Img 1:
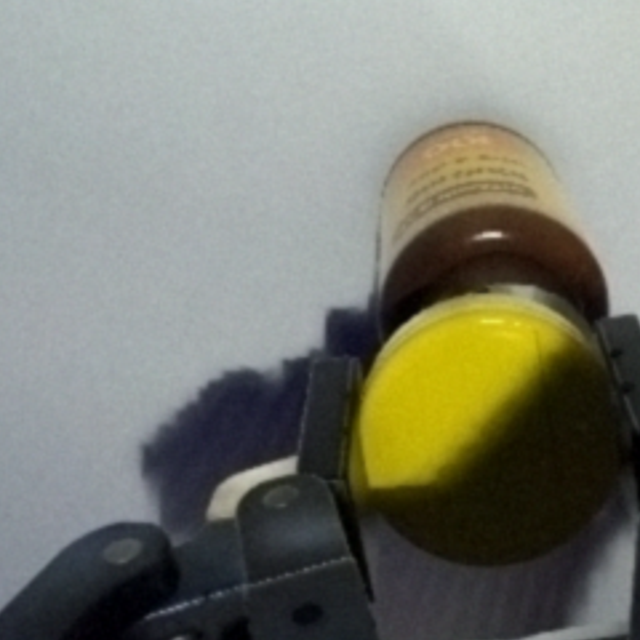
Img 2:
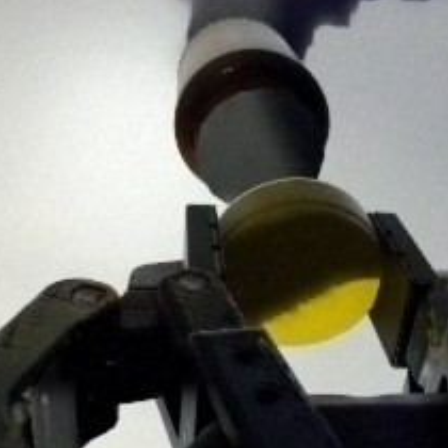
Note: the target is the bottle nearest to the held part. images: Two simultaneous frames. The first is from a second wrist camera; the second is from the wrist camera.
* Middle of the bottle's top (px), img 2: (260, 153)
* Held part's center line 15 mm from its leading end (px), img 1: (491, 445)
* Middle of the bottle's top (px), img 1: (506, 372)
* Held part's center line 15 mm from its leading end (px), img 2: (299, 289)

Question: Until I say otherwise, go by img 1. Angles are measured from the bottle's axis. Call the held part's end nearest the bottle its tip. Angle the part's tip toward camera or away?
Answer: toward

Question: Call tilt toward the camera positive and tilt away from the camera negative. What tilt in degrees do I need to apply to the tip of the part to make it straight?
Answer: +11.6°
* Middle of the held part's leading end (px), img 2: (291, 247)
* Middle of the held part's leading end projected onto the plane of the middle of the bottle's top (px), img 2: (274, 191)
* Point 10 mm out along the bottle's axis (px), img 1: (511, 396)
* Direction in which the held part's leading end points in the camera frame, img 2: [0.03, -0.60, 0.80]

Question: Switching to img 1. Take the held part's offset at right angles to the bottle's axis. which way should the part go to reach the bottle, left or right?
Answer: right

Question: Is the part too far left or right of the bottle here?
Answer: left

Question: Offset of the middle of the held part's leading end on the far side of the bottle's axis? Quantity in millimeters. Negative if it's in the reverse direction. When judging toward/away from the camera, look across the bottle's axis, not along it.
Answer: -11.6

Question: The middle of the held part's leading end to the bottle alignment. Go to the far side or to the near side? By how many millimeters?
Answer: Far side, 11.6 mm
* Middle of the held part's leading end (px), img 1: (487, 415)
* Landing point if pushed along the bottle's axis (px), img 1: (473, 323)
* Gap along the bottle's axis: 36.5 mm
